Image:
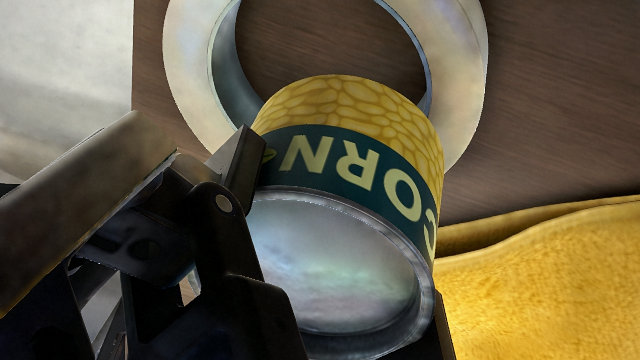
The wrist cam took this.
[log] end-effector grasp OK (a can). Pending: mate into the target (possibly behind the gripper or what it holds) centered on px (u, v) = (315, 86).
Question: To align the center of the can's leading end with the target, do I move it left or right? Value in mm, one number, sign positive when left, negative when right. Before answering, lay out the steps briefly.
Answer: Leading end at (345, 159), target at (315, 86)
Gap along the axis ≈ 23.7 mm
Pushed straight in, it lands at (359, 119)
Its miss has a component of 52.9 px right
Scale that way ≈ 2.86 px/mm
Offset = 52.9 / 2.86 = 18.5 mm
So: 18.5

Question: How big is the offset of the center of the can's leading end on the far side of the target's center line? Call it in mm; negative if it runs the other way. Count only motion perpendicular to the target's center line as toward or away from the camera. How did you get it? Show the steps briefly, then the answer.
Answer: Leading end at (345, 159), target at (315, 86)
Gap along the axis ≈ 23.7 mm
Pushed straight in, it lands at (359, 119)
Its miss has a component of 14.7 px away from the camera
Scale that way ≈ 2.38 px/mm
Offset = 14.7 / 2.38 = 6.2 mm
So: 6.2

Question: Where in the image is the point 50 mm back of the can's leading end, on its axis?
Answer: (309, 272)

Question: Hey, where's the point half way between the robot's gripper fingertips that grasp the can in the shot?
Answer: (325, 223)

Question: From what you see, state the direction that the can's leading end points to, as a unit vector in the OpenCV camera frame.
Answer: [0.22, -0.62, 0.75]

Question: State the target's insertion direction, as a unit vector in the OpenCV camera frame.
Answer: [0.23, -0.62, 0.75]
